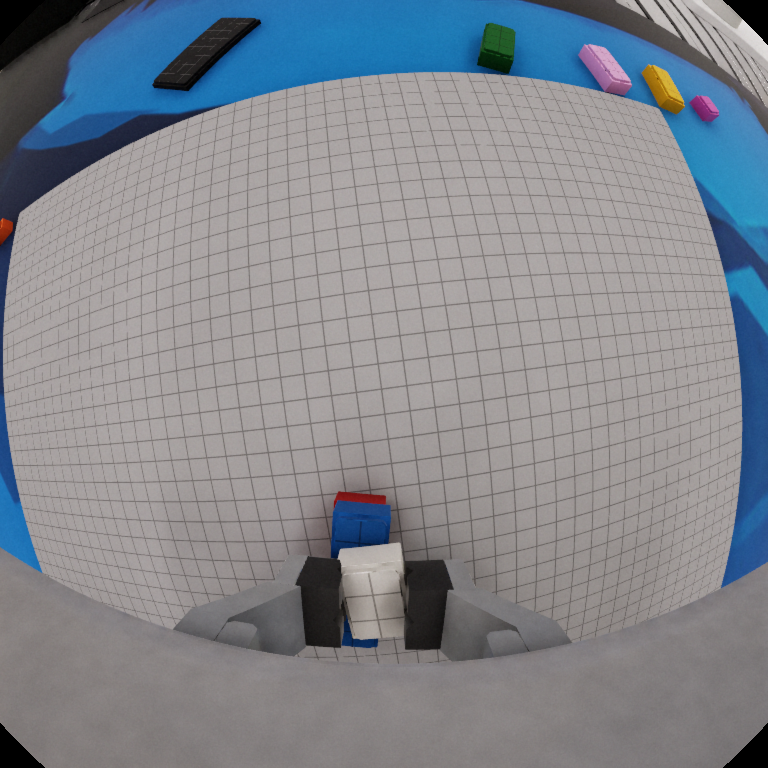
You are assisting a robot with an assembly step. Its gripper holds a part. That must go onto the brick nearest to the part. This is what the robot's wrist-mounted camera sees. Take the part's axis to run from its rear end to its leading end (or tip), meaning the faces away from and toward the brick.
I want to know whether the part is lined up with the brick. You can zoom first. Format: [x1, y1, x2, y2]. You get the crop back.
[290, 390, 570, 670]
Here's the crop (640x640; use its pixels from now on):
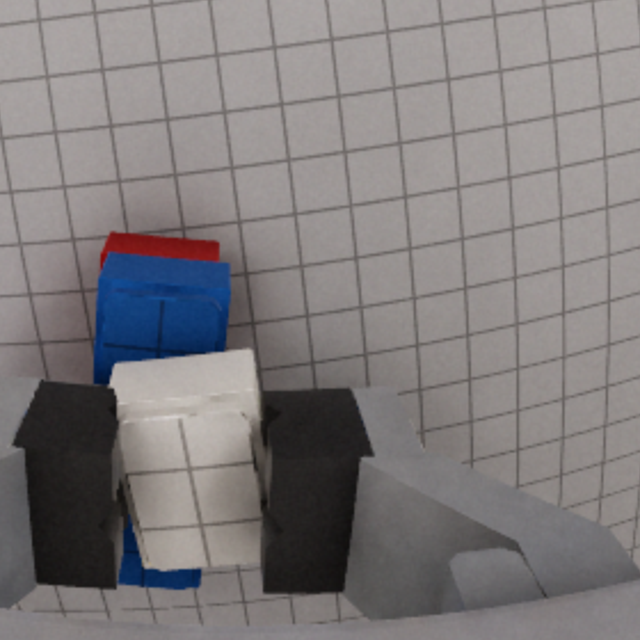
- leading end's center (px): (198, 441)
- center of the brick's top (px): (150, 460)
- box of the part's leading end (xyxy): [113, 347, 276, 521]
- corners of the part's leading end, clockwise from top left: (113, 363), (252, 347), (276, 508), (149, 521)
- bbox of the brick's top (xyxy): [91, 291, 223, 593]
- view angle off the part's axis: 33°
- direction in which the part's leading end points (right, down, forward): [0.00, -0.02, 1.00]
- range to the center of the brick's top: 10.6 cm
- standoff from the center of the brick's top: 3 mm
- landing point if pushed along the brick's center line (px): (198, 427)
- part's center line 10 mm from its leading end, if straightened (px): (195, 488)
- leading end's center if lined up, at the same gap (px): (148, 474)

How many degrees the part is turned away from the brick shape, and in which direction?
13° counterclockwise

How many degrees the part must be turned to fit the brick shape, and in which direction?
13° clockwise

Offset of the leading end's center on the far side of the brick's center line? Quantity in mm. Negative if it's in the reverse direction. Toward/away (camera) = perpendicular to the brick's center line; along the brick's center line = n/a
-6

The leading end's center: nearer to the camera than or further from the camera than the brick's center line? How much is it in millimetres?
6 mm nearer

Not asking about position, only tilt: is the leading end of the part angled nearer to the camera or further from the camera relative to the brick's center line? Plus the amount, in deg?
1° nearer
